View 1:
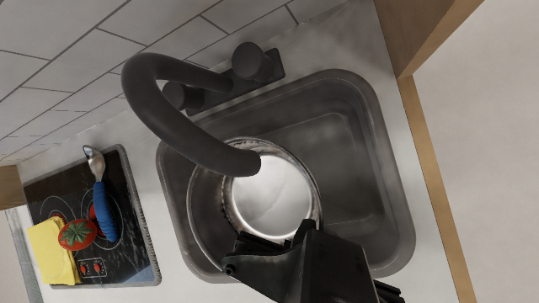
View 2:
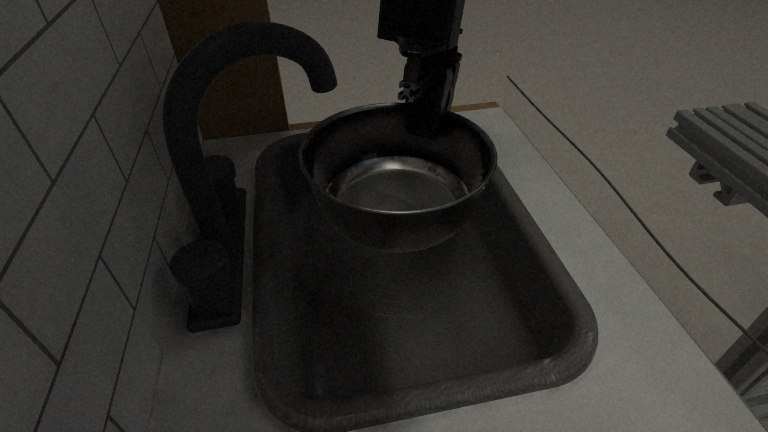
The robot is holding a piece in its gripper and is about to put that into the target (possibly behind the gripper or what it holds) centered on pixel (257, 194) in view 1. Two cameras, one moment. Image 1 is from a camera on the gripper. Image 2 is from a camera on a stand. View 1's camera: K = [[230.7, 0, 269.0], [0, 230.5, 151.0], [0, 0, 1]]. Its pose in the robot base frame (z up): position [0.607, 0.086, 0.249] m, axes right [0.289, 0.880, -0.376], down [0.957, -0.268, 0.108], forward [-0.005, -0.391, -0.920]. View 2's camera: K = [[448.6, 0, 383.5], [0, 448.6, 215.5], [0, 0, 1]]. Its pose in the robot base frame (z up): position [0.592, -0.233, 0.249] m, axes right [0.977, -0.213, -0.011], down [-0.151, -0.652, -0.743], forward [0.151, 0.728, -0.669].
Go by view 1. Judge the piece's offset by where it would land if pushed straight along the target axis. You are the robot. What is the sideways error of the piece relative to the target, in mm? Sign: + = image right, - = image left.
+12.6 mm

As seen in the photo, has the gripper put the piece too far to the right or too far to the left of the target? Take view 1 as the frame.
It has put it too far to the right.

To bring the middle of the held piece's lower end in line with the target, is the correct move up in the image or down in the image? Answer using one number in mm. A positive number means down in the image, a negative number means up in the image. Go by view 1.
-0.8

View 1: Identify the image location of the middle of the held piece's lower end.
[269, 196]

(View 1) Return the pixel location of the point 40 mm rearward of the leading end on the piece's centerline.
[250, 210]

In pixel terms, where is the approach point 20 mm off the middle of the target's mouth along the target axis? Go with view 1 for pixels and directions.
[248, 200]

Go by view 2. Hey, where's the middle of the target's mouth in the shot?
[394, 220]

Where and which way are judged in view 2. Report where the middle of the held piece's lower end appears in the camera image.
[397, 207]

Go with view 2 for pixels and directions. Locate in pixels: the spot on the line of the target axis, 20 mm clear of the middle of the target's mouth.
[394, 196]

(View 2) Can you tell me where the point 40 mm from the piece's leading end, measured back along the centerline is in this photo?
[397, 157]

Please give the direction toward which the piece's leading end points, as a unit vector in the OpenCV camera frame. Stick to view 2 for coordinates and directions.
[0.02, 0.75, 0.67]

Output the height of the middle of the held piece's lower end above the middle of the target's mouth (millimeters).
0.3 mm

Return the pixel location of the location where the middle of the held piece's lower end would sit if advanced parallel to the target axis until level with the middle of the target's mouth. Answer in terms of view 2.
[397, 207]

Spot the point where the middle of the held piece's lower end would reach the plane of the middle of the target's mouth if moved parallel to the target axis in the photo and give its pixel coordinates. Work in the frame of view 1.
[269, 196]
